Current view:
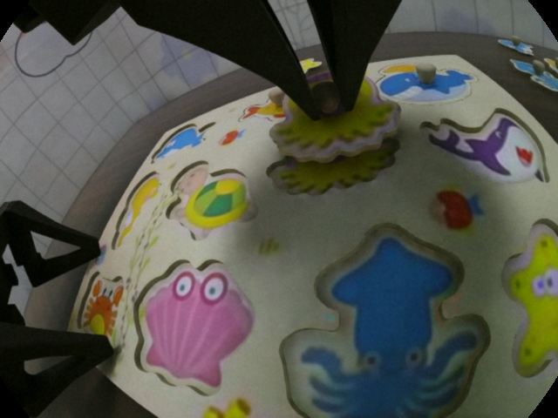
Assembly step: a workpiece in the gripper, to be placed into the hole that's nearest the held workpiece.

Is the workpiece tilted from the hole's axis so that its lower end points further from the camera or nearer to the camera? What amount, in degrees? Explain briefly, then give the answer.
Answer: If it were straight, the workpiece would be seen about 61° from end-on
It's seen about 46° from end-on
Its upper end leans 61 - 46 = 15° nearer to the camera, so its lower end points further from the camera
=> 15° further

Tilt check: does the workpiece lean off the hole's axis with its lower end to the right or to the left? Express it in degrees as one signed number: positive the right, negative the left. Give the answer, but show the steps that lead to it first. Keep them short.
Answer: Lower end at (333, 113)
10 mm back along its center line: (328, 97)
If it were straight, that would be at (327, 94)
The difference has a component of 0.1 px to the right
At about 2.31 px/mm, that's 0.1 / 2.31 = 0.0 mm
Its upper end leans asin(0.0 / 10) = 0° that way
=> 0

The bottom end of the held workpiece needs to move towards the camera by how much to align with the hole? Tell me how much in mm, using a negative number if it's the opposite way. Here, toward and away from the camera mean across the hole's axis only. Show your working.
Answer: Lower end at (333, 113), hole at (330, 148)
Gap along the axis ≈ 11.3 mm
Pushed straight in, it lands at (338, 132)
Its miss has a component of 13.2 px further from the camera
Scale that way ≈ 1.24 px/mm
Offset = 13.2 / 1.24 = 10.6 mm
=> 10.6
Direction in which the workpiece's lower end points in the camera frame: [0.36, 0.36, 0.86]
